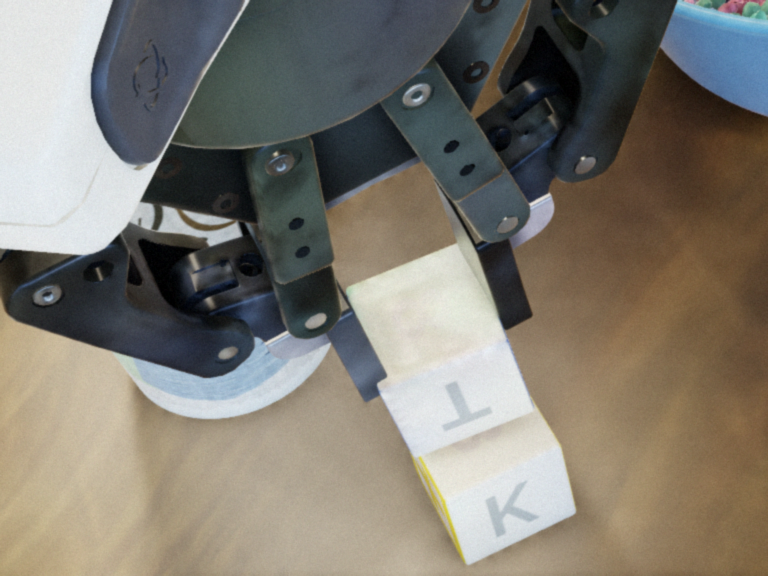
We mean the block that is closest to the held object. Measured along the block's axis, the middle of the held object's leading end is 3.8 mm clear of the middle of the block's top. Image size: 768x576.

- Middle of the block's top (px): x=476, y=427
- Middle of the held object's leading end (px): x=456, y=384
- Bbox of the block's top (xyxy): [393, 356, 562, 502]
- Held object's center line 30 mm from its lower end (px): x=425, y=317
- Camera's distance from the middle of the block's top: 42.0 cm
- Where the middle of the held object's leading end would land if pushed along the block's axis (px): x=459, y=393
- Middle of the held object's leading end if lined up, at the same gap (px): x=473, y=418
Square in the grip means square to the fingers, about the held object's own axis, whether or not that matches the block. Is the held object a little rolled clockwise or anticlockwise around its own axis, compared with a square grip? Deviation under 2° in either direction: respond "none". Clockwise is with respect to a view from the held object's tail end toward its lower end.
Clockwise
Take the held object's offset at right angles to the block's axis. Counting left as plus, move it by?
-2 mm
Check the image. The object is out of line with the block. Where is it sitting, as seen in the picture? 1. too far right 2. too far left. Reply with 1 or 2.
2
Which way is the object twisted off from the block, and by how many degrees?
Clockwise, 7.8°
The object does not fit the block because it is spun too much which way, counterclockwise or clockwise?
clockwise
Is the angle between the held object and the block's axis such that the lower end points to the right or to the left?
Right
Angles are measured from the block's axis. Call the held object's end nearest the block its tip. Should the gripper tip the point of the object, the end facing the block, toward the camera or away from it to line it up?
Toward the camera
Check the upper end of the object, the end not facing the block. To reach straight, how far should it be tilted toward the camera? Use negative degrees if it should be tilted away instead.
-5.7°
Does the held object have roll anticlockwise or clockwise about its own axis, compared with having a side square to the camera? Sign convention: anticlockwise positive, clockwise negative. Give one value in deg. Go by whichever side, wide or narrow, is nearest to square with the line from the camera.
-4.0
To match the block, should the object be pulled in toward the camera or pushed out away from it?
Pulled in
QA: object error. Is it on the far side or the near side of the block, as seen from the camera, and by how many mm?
Far side, 11 mm
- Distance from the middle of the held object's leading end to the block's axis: 0.011 m
